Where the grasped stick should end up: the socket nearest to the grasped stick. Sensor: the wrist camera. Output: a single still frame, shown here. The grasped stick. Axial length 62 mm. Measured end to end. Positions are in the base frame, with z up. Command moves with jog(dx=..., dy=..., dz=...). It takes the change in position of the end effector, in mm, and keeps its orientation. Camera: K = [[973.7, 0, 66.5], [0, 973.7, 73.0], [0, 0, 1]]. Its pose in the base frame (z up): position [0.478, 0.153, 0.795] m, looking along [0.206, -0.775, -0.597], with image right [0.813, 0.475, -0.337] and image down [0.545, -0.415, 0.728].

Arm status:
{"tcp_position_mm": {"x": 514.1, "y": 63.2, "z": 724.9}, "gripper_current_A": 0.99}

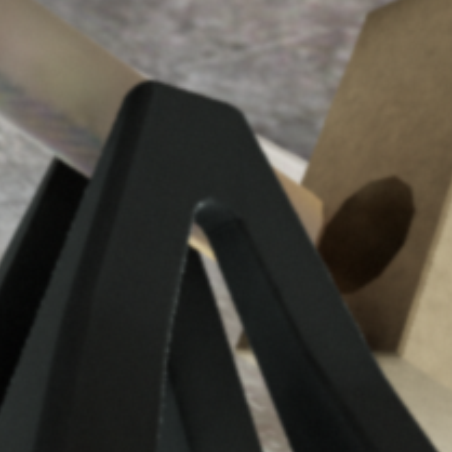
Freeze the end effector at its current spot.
jog(dx=0.0, dy=0.0, dz=0.0)
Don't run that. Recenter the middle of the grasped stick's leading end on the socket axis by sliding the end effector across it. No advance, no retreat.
jog(dx=0.0, dy=8.1, dz=-1.0)
